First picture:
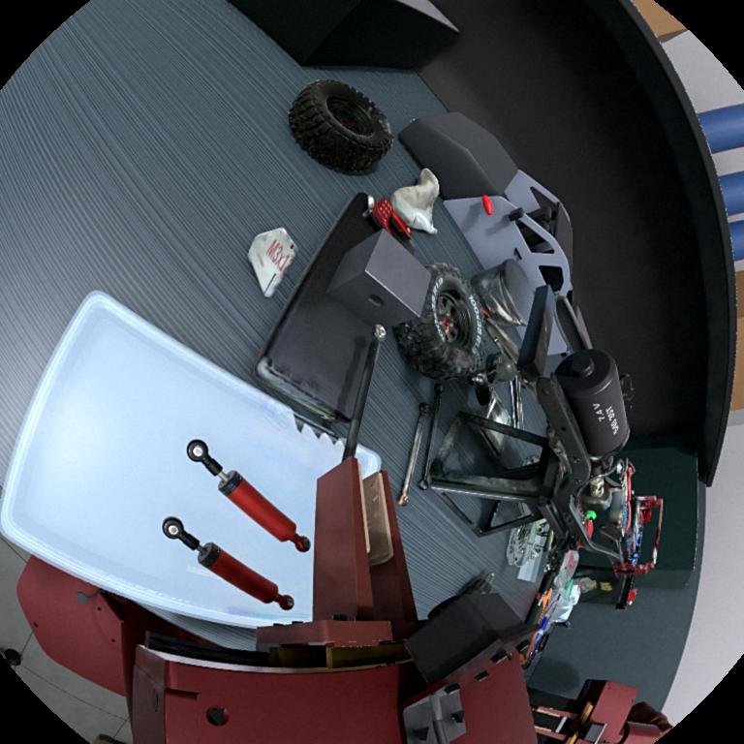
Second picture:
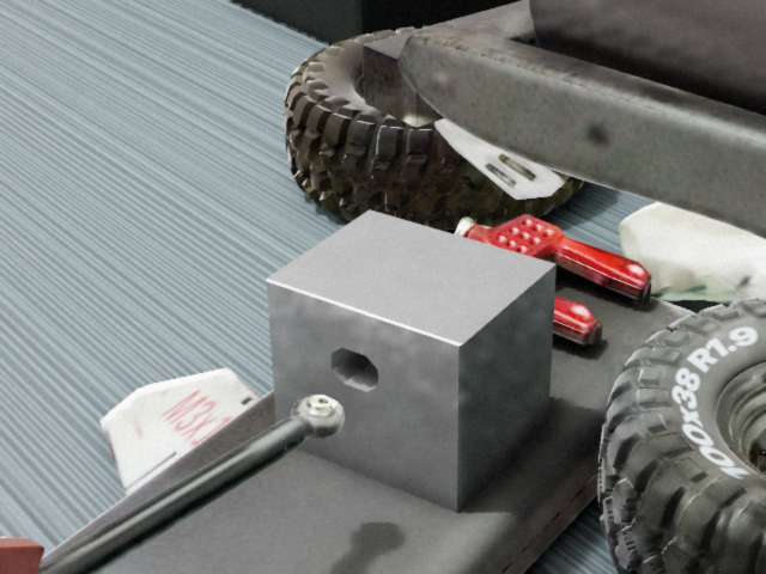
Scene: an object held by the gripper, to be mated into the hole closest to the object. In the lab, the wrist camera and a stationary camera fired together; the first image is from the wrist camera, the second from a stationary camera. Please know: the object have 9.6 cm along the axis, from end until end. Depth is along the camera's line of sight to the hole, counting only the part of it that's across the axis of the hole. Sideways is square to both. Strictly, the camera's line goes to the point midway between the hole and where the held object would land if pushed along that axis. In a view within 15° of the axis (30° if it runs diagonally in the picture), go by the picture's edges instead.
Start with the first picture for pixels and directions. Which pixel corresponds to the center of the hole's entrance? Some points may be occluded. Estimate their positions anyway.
[376, 300]

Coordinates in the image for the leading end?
[379, 326]

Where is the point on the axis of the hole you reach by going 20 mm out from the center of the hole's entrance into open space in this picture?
[366, 327]

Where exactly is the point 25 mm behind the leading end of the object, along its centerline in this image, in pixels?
[370, 363]

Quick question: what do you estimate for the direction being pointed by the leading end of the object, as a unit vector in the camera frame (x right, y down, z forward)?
[0.19, -0.85, 0.49]

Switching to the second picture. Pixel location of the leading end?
[333, 407]

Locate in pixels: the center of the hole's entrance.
[354, 369]

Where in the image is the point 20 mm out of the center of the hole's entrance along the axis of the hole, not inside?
[293, 418]

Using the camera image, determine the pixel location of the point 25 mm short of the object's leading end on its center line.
[248, 460]

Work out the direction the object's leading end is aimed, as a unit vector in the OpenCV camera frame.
[0.55, -0.30, 0.78]

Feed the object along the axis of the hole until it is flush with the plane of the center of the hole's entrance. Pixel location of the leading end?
[380, 368]

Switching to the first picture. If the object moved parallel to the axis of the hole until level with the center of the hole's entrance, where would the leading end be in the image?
[386, 305]

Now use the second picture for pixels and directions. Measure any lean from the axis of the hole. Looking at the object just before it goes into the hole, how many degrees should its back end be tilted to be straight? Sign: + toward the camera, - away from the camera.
-6°

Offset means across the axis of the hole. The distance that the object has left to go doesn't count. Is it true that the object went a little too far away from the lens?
No

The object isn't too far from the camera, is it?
No, it isn't.
